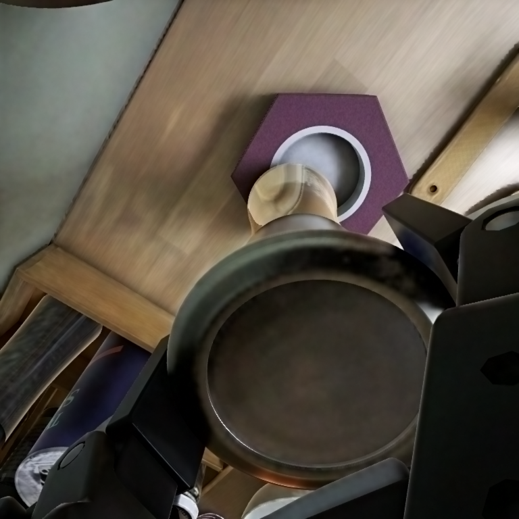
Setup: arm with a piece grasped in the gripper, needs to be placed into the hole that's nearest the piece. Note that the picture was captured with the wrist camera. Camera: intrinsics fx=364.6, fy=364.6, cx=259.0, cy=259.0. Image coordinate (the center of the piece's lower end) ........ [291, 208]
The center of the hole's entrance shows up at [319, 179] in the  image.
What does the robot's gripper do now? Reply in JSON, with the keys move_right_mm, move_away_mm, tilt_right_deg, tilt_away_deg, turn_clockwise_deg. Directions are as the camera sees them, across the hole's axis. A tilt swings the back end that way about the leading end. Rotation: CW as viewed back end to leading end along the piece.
{"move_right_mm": 23.2, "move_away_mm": -12.1, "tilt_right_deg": -1, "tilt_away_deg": 6, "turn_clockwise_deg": 0}
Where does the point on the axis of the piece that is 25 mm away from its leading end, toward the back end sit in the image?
[292, 216]
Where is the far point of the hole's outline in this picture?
[328, 220]
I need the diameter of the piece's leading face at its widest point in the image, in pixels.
89
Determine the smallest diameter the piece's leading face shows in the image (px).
87
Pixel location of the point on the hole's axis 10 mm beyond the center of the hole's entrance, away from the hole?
[320, 182]
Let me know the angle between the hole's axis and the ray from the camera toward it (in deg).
14
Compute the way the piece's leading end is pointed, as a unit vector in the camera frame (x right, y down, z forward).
[0.06, -0.33, 0.94]
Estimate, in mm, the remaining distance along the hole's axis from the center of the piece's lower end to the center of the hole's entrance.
Hard to tell when looking along the axis: probably 0 to 25 mm. A look from the side would settle it.
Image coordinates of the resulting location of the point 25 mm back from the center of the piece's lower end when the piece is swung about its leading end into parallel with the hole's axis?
[293, 220]
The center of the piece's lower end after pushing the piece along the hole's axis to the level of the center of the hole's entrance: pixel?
[291, 204]
